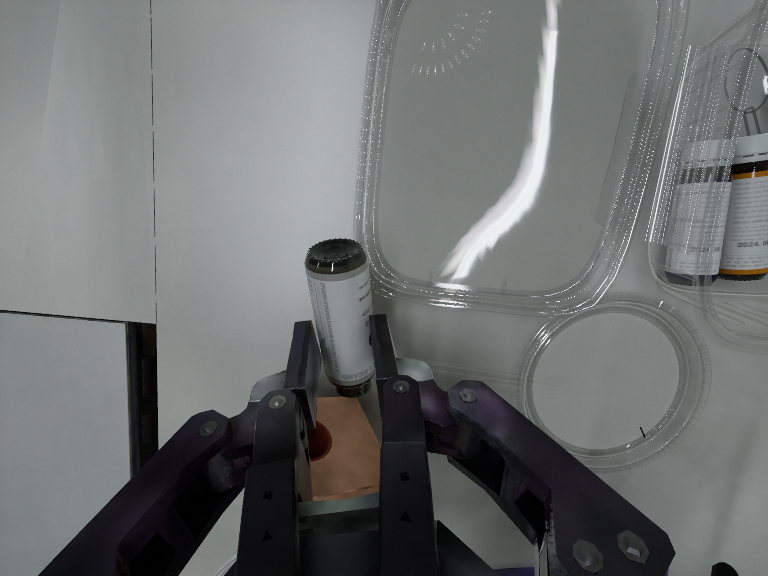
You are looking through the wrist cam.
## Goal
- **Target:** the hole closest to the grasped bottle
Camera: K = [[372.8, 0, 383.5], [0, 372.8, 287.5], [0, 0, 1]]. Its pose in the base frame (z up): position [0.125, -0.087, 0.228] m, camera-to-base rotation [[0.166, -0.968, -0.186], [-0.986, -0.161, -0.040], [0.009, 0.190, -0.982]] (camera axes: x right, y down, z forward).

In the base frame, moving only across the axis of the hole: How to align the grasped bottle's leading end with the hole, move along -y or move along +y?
+y
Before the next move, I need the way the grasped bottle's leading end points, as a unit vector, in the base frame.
[-0.91, -0.21, -0.35]
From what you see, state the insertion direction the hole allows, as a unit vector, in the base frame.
[-0.96, 0.18, -0.20]
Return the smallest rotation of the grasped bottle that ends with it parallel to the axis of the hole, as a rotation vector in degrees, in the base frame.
[6, 10, -22]
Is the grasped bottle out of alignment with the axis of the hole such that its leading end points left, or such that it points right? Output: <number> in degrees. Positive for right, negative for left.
22
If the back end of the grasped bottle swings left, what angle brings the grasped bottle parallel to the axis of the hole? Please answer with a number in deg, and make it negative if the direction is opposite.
-22
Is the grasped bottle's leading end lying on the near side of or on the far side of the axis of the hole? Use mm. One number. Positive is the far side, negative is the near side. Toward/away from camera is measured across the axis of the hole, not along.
4.1
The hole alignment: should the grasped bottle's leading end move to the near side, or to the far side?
Near side
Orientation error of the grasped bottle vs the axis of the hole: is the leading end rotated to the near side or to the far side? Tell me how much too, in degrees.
Far side, 12°
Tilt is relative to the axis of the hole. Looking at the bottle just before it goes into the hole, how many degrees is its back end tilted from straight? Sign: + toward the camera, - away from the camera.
+12°
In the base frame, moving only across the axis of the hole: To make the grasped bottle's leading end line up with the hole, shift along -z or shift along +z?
+z
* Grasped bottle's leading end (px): (353, 382)
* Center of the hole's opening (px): (305, 437)
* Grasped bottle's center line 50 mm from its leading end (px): (341, 294)
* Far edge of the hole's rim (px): (312, 420)
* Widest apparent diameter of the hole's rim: 50 px
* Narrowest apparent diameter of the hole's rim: 39 px
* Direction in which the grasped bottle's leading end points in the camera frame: [0.06, 0.85, 0.53]
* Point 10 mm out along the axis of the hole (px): (310, 423)
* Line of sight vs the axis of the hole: 44°
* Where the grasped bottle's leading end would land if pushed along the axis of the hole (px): (330, 440)
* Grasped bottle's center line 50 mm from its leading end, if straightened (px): (390, 291)
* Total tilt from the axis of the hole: 25°
